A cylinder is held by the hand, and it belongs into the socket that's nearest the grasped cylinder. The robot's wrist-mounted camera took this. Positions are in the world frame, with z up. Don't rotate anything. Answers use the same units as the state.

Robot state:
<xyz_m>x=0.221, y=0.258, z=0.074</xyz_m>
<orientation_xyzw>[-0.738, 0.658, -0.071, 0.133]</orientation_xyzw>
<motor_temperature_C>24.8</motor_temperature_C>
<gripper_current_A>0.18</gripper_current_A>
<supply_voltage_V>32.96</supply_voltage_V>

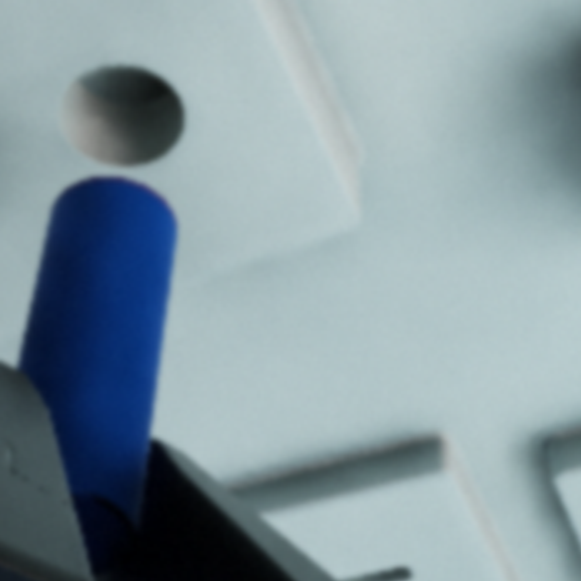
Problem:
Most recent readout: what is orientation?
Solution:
[-0.738, 0.658, -0.071, 0.133]
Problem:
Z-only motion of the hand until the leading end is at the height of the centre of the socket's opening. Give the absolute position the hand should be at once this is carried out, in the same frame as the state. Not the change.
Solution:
x=0.221, y=0.258, z=0.053
